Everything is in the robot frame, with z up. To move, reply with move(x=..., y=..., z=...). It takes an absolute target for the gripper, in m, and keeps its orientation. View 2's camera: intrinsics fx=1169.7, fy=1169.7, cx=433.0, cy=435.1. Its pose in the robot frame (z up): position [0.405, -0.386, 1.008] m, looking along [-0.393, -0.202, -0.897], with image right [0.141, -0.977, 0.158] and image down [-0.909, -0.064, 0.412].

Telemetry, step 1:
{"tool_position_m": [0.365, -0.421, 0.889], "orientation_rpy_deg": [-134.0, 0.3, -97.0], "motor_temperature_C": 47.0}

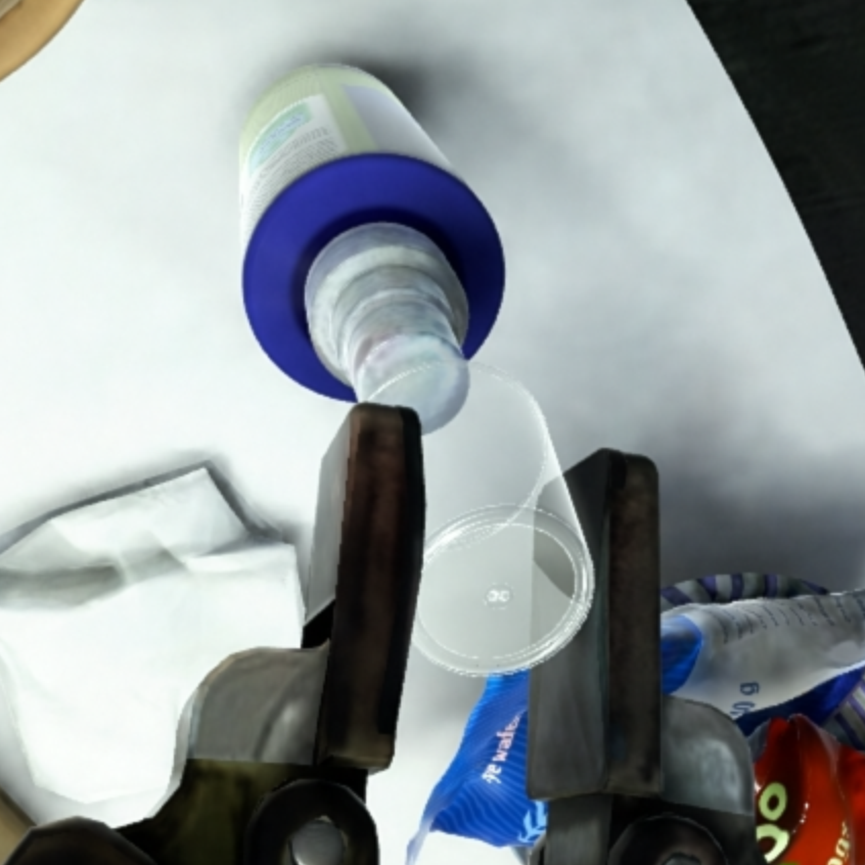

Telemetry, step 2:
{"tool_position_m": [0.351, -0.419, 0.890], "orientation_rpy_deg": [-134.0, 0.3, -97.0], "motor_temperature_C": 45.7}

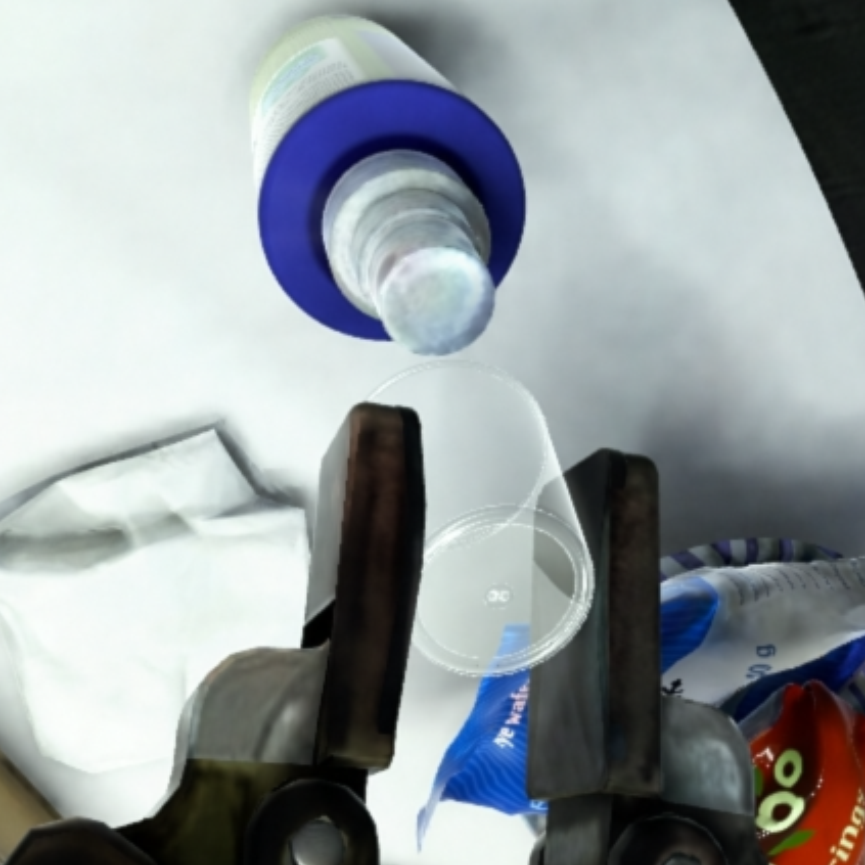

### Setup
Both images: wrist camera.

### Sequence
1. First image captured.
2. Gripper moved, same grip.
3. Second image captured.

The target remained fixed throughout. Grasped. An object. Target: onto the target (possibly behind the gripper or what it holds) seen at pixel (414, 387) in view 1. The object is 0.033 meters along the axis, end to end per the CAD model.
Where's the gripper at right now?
[0.351, -0.419, 0.890]
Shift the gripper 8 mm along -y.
move(x=0.351, y=-0.427, z=0.890)
